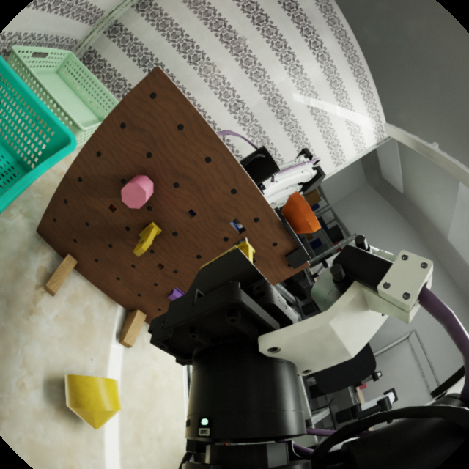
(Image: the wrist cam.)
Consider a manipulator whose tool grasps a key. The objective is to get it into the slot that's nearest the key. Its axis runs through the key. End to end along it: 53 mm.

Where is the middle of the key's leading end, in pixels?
[240, 241]
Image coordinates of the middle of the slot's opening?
[238, 226]
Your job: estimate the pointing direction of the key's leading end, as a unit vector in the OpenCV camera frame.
[0.04, -0.55, 0.83]
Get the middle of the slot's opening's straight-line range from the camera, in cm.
22.7 cm
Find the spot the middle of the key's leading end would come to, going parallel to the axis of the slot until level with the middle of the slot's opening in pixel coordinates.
[238, 230]
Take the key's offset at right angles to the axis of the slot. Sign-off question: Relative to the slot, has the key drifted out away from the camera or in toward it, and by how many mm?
Out away from the camera, 4.6 mm
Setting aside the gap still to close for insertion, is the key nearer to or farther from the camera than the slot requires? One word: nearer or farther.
farther
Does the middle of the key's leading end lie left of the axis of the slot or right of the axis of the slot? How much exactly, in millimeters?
right, 0.3 mm
